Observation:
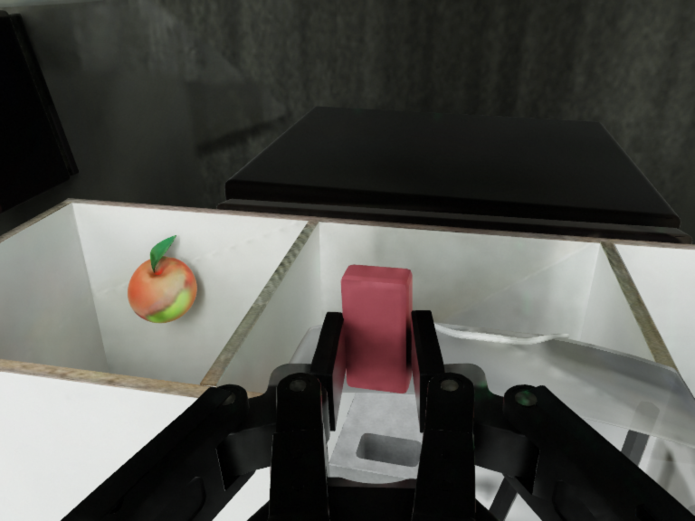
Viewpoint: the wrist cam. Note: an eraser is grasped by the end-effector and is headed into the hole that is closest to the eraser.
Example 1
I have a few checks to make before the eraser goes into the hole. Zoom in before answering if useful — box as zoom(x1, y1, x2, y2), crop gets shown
zoom(220, 131, 610, 521)
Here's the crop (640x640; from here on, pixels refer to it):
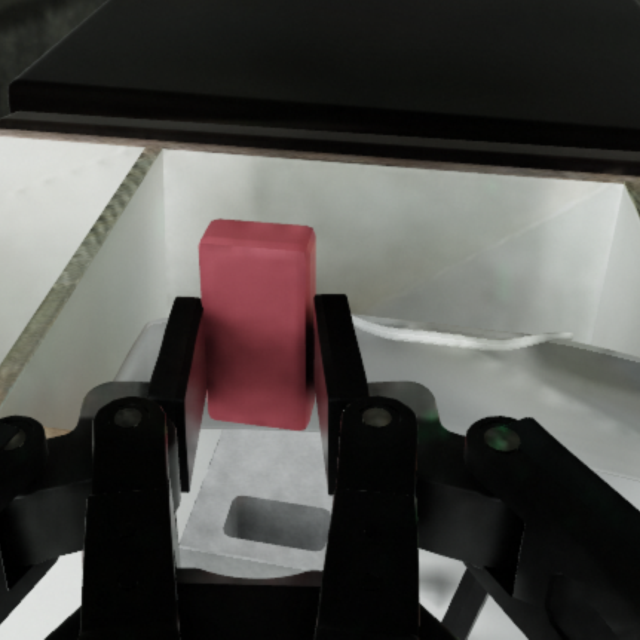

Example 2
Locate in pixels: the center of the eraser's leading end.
(261, 411)

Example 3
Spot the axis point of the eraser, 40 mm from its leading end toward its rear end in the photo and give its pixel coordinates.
(257, 249)

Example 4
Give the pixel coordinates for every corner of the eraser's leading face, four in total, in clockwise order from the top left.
(220, 390), (315, 401), (307, 435), (206, 422)

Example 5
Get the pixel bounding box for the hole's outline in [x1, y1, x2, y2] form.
[220, 494, 332, 553]

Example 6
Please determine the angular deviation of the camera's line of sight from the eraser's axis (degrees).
52°

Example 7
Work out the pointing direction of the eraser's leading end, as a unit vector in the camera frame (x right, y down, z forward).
[0.05, 0.89, 0.45]

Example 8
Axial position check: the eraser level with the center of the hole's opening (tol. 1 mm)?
no

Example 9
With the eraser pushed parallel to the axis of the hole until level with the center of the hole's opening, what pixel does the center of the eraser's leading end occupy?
(262, 539)

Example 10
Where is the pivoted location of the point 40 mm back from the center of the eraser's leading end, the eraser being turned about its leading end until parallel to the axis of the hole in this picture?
(261, 248)

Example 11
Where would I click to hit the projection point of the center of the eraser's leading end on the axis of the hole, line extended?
(278, 396)

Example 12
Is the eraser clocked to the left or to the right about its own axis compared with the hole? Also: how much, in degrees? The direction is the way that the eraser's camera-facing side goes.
0°

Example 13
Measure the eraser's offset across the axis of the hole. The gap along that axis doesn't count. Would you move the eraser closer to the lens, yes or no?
No

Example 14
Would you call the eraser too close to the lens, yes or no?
Yes

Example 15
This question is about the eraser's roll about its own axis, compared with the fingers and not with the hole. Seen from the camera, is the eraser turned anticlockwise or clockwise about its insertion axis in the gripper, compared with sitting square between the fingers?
Clockwise

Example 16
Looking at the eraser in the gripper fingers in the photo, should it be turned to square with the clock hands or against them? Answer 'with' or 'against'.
against

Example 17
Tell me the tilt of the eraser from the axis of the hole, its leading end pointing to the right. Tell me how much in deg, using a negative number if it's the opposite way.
1

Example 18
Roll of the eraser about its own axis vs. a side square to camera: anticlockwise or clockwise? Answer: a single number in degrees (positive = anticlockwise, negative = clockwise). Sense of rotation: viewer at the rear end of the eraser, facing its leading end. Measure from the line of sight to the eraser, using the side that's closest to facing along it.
-13
